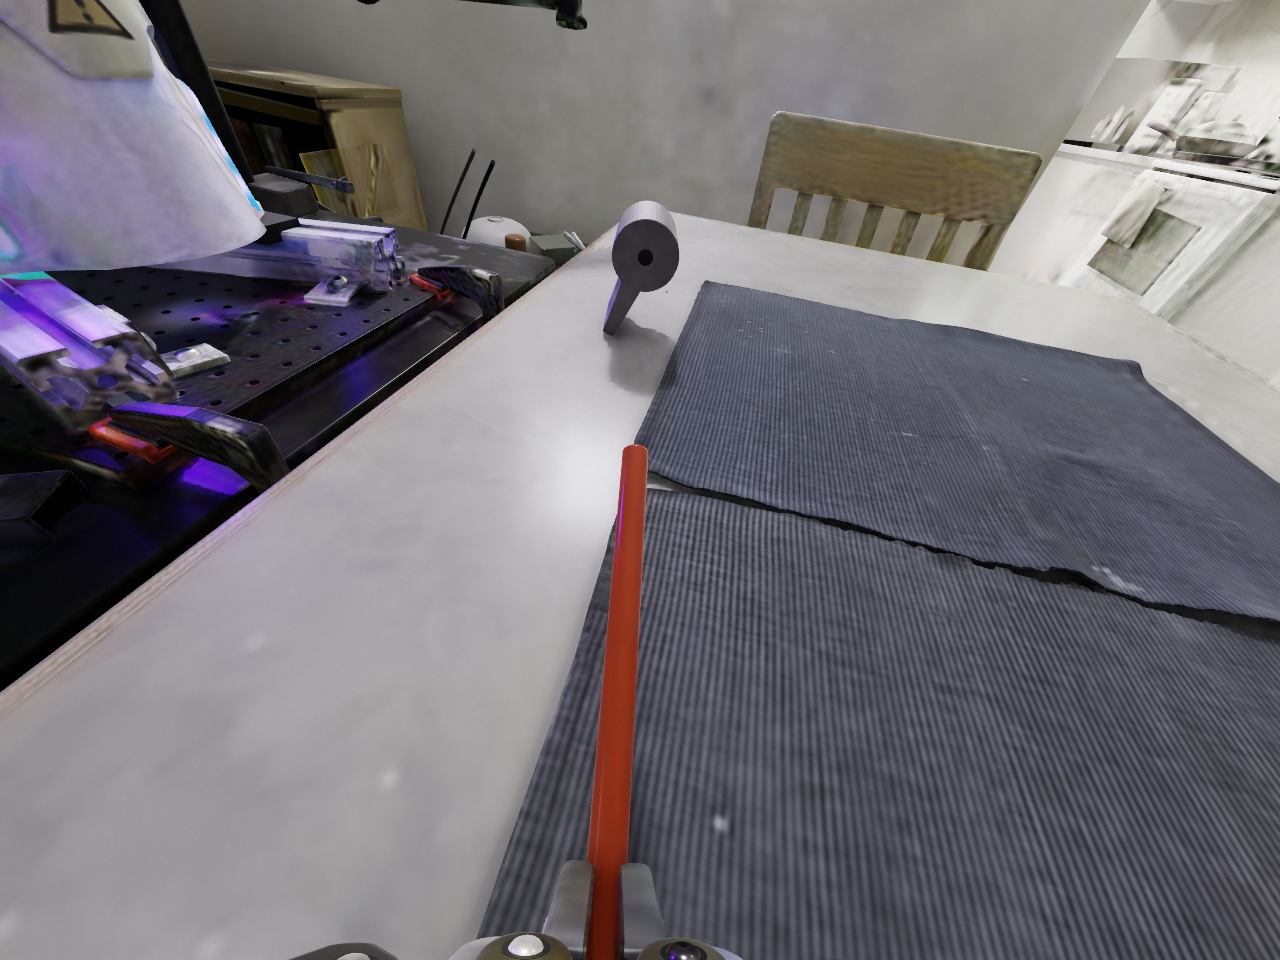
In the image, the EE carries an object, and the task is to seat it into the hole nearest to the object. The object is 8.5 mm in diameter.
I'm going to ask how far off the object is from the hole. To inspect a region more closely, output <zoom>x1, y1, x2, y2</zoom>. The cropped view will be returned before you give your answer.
<zoom>450, 120, 880, 550</zoom>
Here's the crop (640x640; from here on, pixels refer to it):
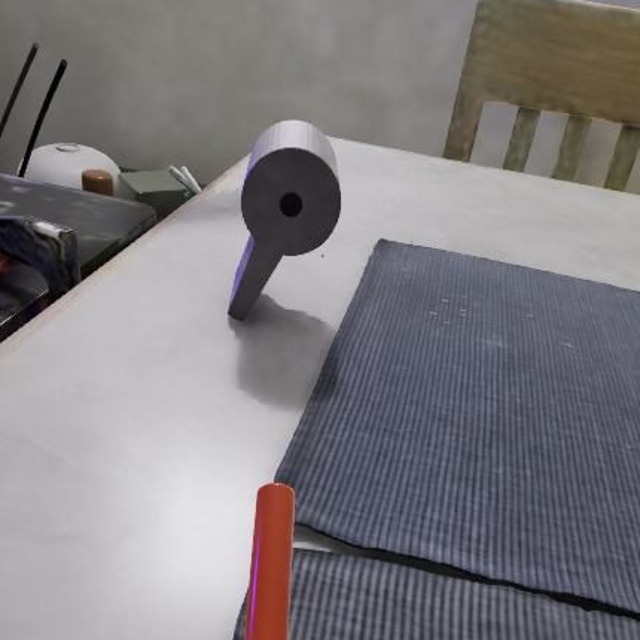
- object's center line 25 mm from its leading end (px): [268, 596]
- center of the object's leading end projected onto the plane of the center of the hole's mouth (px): [291, 190]
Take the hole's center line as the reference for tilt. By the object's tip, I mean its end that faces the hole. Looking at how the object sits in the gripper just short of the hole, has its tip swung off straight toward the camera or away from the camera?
Its tip has swung 17° toward the camera.
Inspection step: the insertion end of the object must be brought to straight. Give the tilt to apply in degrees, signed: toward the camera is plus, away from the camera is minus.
-17°
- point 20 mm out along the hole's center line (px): [290, 218]
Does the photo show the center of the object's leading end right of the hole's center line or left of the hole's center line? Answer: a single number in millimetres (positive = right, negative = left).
0.1
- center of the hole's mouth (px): [290, 204]
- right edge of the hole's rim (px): [302, 205]
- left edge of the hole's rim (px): [279, 204]
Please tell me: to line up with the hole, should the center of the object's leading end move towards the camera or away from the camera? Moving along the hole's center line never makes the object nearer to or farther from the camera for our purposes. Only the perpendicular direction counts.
away
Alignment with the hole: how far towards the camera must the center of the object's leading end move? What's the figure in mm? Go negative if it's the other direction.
-6.3
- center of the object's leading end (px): [276, 493]
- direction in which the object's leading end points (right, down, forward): [0.05, -0.86, 0.50]
